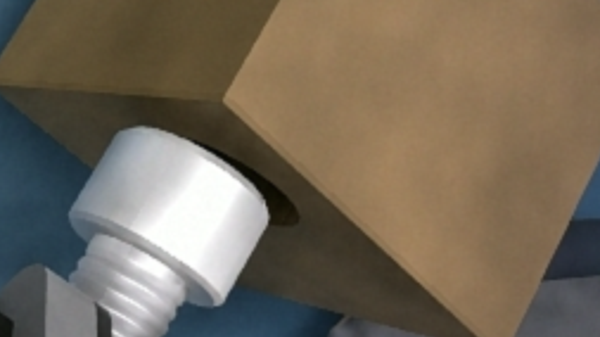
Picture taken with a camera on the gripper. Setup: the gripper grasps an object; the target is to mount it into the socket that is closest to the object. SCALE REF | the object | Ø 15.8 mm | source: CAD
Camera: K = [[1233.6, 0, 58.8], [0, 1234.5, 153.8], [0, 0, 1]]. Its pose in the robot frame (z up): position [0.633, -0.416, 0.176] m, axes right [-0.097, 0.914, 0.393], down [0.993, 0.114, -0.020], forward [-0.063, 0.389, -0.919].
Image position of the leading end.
(196, 170)

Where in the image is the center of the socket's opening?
(222, 181)

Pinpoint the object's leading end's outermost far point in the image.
(186, 189)

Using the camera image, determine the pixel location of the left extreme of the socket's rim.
(148, 139)

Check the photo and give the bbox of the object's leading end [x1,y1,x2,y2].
[120, 120, 274, 217]

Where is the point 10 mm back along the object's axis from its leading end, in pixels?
(141, 263)

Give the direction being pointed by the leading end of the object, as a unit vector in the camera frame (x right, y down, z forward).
[0.51, -0.83, 0.23]

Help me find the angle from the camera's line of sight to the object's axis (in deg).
74

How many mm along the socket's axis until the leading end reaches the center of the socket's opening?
2.9 mm

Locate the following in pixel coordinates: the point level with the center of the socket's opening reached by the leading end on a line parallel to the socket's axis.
(211, 143)

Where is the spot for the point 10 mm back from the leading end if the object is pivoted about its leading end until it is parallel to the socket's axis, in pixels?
(142, 263)

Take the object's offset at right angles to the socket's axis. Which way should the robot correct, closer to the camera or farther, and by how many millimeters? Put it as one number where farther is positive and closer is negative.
+8.9 mm

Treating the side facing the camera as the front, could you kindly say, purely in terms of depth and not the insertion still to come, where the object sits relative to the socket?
In front of it

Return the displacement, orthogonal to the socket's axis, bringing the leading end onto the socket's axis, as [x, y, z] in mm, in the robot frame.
[2.9, 5.6, -6.8]

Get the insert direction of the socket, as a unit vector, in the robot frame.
[-0.89, 0.46, 0.00]

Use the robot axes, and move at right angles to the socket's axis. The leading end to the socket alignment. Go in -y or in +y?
+y

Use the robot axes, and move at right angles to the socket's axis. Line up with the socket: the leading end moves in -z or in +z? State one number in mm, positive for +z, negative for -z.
-6.8

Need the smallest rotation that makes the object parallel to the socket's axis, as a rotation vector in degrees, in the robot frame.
[0, 0, 0]

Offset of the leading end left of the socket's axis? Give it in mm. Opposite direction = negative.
2.7

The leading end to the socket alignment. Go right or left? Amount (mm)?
2.7 mm right
